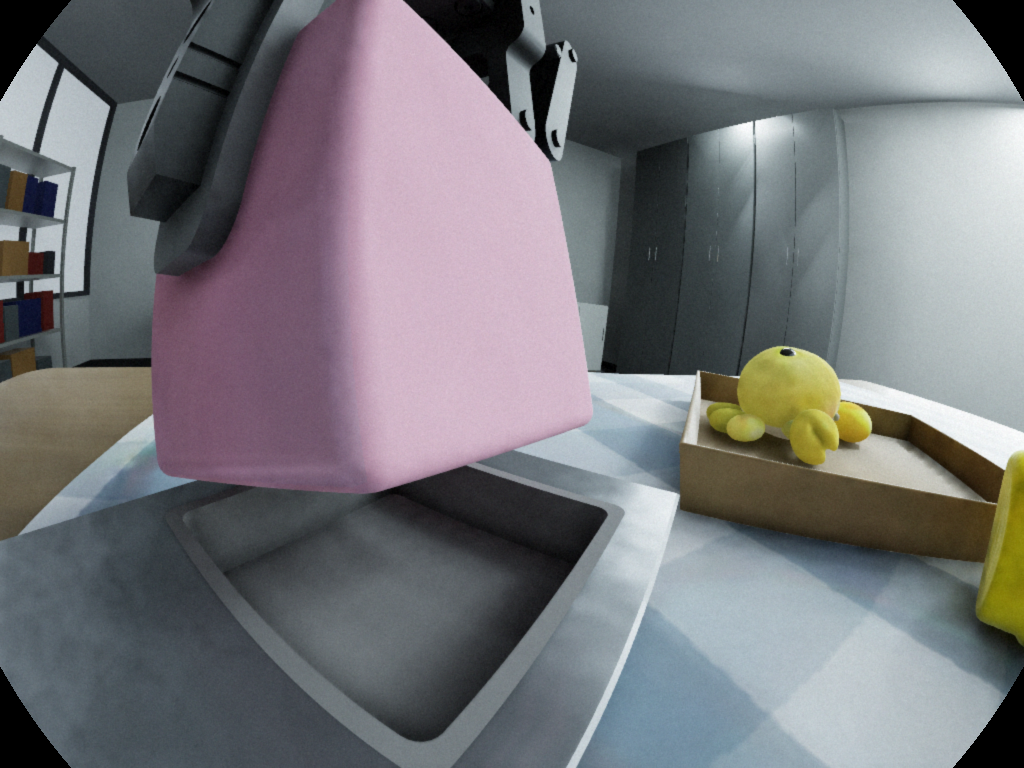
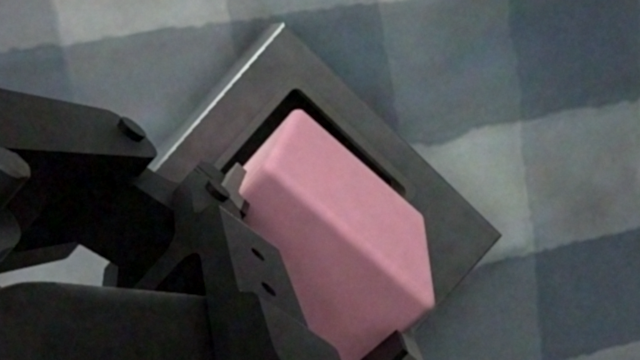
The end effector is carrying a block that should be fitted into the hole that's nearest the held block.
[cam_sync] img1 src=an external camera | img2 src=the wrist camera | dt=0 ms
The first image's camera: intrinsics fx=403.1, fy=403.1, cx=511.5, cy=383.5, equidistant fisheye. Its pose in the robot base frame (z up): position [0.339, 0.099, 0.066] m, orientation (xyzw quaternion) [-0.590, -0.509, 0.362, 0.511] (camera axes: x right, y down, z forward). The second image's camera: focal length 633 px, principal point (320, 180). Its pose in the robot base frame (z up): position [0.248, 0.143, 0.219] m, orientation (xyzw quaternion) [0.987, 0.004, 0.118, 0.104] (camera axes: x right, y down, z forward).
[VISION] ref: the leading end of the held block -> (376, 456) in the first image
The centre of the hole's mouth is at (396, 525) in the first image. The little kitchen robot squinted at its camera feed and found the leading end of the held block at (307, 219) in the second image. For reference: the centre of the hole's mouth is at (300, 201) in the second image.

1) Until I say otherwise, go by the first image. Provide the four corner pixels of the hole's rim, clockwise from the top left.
(178, 514), (392, 439), (611, 510), (425, 752)
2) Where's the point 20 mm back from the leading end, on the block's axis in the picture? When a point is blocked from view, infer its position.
(361, 314)
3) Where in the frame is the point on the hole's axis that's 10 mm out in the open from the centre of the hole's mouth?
(395, 465)
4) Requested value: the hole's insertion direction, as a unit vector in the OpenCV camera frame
[-0.09, 0.97, 0.22]
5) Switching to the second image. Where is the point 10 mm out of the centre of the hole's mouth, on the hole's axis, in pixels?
(307, 209)
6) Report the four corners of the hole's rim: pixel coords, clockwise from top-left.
(295, 84), (409, 191), (304, 308), (182, 212)
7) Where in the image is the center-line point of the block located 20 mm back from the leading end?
(298, 249)
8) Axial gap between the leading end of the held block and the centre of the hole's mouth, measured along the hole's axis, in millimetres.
11.2 mm
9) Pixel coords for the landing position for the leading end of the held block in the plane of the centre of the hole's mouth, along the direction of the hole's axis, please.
(300, 209)
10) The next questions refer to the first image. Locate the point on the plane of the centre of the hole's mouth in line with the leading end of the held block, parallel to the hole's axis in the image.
(378, 525)
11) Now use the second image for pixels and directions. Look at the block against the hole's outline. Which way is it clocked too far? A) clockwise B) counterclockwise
B
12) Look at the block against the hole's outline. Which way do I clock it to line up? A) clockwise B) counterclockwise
A
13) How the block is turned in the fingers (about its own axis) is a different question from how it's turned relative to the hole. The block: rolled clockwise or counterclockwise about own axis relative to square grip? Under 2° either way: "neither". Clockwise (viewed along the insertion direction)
neither
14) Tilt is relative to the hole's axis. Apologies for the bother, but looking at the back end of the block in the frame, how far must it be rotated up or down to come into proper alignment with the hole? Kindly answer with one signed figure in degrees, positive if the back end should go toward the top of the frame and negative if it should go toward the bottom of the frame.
+8°
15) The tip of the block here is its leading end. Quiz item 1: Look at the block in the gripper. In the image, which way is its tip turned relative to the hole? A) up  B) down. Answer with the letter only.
A
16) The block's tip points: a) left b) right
b
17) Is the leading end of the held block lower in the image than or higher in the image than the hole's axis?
lower
